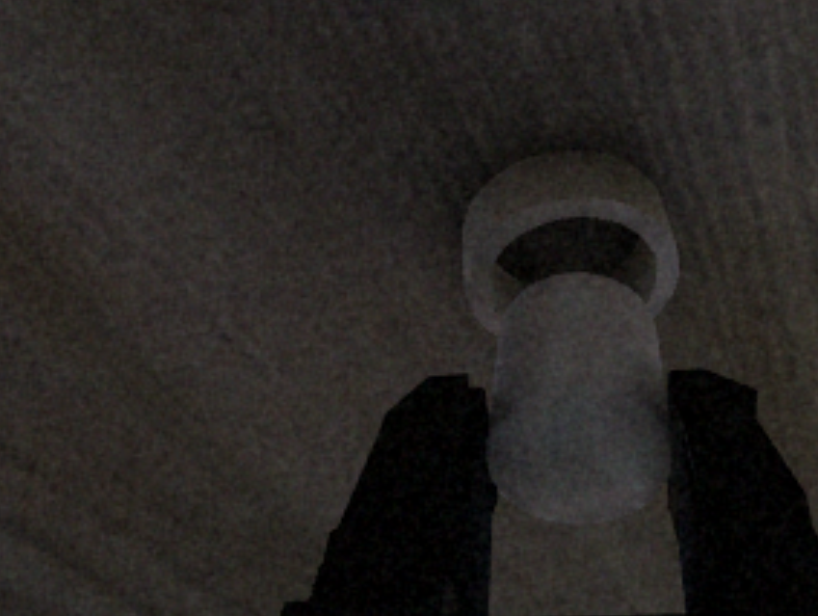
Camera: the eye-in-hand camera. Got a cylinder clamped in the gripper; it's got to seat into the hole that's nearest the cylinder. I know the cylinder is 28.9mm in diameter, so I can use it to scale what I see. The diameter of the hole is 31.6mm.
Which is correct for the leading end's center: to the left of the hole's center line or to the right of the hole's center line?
left
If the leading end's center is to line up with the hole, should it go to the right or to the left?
right
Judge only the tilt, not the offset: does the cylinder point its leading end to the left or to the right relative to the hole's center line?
right
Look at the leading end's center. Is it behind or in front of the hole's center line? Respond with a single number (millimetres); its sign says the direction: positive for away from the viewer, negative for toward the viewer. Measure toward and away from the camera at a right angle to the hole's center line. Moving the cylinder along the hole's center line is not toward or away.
5
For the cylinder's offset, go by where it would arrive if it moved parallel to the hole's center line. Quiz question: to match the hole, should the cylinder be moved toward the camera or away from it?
Toward it
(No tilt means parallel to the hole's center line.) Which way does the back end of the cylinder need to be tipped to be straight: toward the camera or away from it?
The back end needs to be tipped away from the camera.
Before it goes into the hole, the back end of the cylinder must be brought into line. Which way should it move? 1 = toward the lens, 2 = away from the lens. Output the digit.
2
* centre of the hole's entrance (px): [573, 282]
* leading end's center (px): [577, 338]
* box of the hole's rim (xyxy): [489, 218, 656, 339]
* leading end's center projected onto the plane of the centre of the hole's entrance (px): [571, 299]
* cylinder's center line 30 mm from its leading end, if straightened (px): [601, 484]
